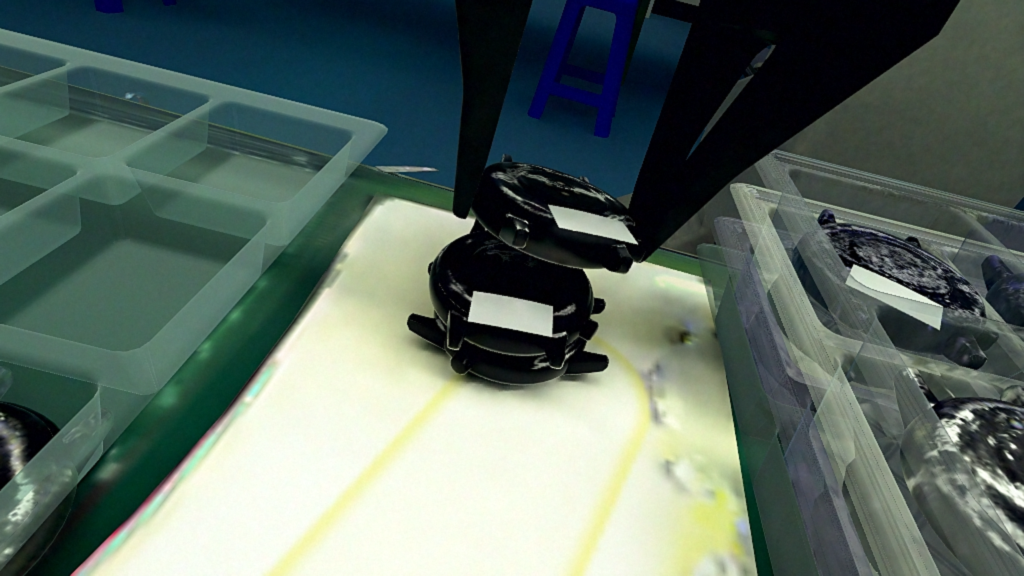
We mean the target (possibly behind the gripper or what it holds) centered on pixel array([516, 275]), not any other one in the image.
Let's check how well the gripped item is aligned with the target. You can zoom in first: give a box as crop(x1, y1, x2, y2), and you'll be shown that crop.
crop(340, 150, 630, 440)
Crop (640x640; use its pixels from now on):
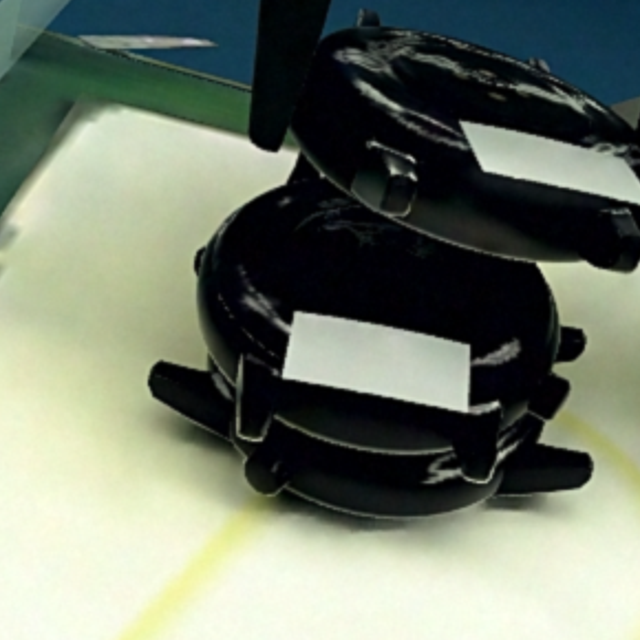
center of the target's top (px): (390, 277)
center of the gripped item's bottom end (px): (458, 175)
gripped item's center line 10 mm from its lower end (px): (486, 100)
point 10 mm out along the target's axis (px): (407, 208)
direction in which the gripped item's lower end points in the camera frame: [-0.30, 0.83, 0.47]
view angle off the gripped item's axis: 69°
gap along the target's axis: 0.0089 m
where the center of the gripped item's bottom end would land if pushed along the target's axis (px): (441, 234)
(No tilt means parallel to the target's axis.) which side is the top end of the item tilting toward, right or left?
right
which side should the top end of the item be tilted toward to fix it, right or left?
left
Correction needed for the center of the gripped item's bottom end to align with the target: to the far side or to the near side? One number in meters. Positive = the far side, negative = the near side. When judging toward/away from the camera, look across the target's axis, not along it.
-0.0115
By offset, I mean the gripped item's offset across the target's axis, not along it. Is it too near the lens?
No
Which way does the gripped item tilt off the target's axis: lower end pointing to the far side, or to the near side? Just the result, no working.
near side
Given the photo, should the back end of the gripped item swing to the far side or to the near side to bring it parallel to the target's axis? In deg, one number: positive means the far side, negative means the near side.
-10
